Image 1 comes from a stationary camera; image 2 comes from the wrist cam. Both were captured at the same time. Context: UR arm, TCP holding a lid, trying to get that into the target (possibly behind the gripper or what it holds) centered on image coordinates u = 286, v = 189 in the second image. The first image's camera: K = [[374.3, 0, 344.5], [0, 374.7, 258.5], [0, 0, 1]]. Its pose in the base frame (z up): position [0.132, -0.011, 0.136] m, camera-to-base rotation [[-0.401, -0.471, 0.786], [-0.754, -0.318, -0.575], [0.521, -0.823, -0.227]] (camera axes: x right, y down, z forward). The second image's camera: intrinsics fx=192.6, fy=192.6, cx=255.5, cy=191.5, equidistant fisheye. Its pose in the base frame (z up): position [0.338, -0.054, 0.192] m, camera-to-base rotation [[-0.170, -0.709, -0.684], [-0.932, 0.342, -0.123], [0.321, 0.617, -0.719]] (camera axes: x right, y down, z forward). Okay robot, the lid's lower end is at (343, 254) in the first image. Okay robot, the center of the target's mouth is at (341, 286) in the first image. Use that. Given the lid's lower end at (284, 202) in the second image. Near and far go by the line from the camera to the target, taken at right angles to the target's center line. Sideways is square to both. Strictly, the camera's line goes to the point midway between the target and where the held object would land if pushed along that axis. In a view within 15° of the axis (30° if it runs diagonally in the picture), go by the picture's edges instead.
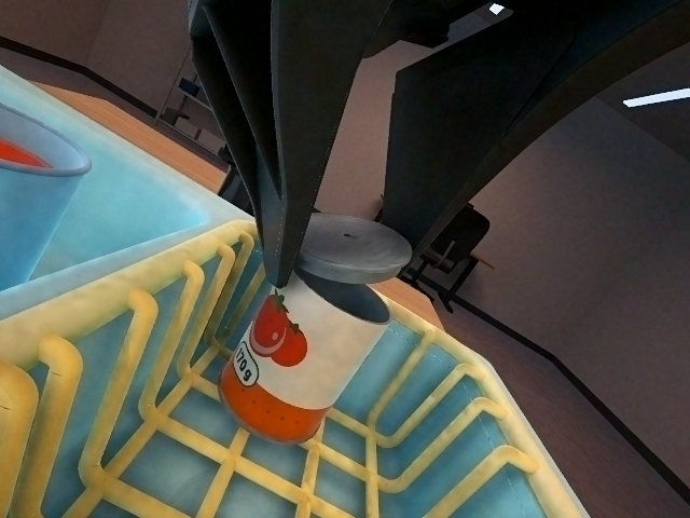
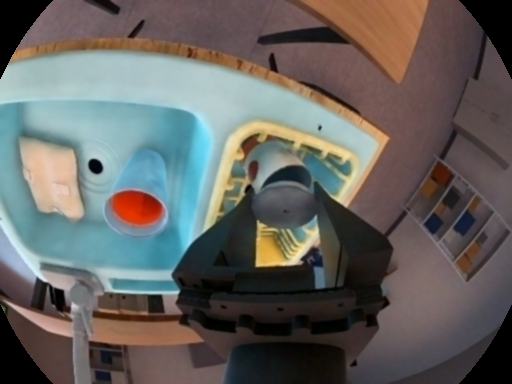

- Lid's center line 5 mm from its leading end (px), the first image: (346, 241)
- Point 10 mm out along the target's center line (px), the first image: (356, 264)
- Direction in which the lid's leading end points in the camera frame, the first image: [-0.17, 0.89, 0.43]
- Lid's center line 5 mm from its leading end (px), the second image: (285, 208)
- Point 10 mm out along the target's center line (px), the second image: (292, 197)
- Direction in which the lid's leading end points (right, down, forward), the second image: [0.09, -0.69, 0.72]
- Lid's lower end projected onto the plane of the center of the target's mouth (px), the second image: (278, 192)
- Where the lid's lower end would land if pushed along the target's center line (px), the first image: (326, 281)
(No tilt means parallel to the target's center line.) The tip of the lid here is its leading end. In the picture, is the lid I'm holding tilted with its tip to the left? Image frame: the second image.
No
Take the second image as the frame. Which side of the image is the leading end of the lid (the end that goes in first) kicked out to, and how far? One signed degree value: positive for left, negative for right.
-22.1°
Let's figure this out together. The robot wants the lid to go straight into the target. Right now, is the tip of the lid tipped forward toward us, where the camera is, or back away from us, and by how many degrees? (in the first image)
Back away from us, 14.3 degrees.
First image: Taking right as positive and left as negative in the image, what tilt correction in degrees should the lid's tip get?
-19.4°
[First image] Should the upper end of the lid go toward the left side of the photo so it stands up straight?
No
